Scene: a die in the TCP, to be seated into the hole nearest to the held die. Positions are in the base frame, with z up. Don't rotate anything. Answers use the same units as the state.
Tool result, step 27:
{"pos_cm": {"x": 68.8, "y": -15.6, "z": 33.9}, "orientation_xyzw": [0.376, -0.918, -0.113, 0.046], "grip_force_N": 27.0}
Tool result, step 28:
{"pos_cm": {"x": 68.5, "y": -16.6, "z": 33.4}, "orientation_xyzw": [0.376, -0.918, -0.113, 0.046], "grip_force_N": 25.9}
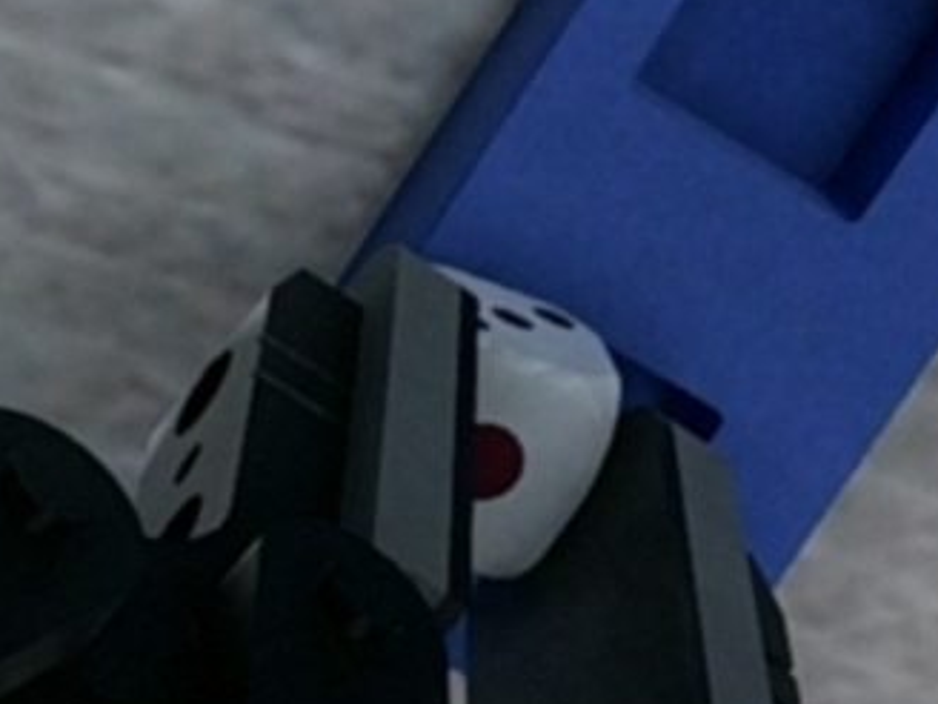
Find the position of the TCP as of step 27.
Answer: {"x": 68.8, "y": -15.6, "z": 33.9}
